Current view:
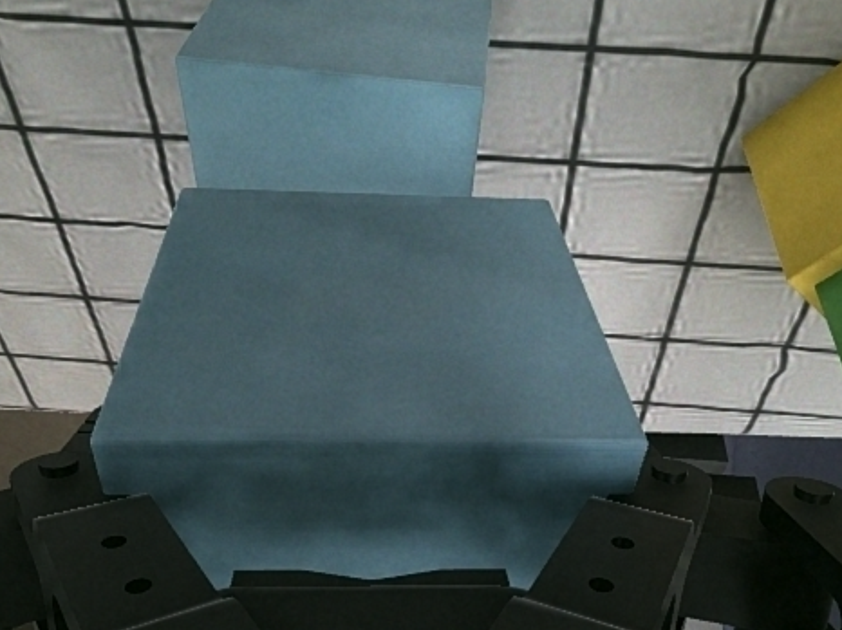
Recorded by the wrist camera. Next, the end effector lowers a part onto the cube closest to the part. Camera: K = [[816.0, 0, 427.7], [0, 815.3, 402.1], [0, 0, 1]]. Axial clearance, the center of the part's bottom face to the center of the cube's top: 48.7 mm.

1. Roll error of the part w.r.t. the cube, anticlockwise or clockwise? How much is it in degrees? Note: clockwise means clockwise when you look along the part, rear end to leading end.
Clockwise, 1°

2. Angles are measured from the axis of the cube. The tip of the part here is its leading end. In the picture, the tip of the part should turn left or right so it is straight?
right

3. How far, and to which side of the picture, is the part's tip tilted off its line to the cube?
7° to the left

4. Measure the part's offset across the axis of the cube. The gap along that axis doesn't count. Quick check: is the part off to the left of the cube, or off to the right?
It's off to the right.

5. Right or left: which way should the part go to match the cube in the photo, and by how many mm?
Left, 15.2 mm

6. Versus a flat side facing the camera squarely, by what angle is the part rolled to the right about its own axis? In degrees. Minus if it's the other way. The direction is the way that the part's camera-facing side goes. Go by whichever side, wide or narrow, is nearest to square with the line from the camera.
2

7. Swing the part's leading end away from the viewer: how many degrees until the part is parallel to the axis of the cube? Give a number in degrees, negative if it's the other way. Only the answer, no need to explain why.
-10

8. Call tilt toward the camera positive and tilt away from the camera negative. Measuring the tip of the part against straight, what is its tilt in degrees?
-10°

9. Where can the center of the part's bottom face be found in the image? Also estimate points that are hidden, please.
(365, 343)

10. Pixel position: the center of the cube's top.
(331, 206)

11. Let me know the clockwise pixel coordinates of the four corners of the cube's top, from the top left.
(170, 56), (485, 88), (458, 323), (213, 297)

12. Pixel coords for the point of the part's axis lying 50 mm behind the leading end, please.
(368, 516)

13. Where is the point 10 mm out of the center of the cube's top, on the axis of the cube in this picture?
(325, 229)

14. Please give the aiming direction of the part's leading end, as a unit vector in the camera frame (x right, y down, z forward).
[-0.07, -0.64, 0.77]

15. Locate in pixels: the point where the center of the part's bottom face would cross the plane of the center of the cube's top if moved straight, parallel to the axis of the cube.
(392, 212)

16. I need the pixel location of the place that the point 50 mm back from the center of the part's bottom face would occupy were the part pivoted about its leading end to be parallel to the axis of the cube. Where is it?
(324, 539)

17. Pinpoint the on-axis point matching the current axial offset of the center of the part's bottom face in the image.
(293, 335)
